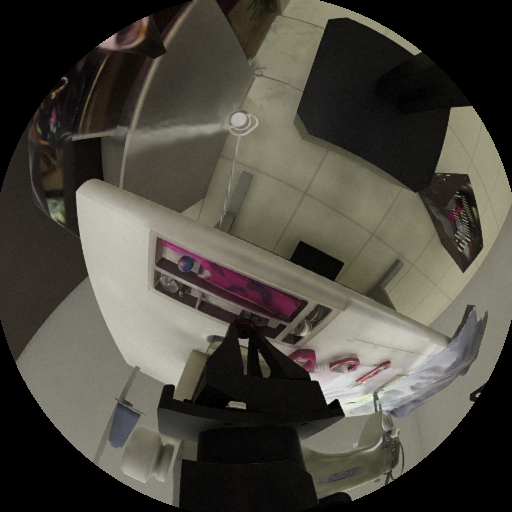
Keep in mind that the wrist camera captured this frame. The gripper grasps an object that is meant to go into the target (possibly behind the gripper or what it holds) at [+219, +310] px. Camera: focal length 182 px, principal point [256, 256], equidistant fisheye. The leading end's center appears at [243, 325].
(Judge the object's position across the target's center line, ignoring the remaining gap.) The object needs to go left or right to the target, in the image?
Left

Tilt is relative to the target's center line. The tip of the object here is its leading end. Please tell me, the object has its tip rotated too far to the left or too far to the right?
Too far to the left.

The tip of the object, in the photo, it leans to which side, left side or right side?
left

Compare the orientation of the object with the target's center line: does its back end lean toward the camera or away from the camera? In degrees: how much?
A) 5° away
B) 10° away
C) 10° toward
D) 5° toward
C

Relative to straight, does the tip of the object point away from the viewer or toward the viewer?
away

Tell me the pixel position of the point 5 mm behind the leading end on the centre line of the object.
[243, 329]

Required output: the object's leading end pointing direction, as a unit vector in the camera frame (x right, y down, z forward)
[-0.05, -0.40, 0.92]

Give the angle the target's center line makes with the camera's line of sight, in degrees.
52°

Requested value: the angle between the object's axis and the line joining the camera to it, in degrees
45°

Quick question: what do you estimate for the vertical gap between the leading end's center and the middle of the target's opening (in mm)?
9.7 mm

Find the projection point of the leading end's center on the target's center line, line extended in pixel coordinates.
[217, 317]

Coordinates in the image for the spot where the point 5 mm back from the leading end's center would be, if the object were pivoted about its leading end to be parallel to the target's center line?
[242, 329]

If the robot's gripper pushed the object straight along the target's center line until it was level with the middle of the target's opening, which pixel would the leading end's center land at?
[245, 317]
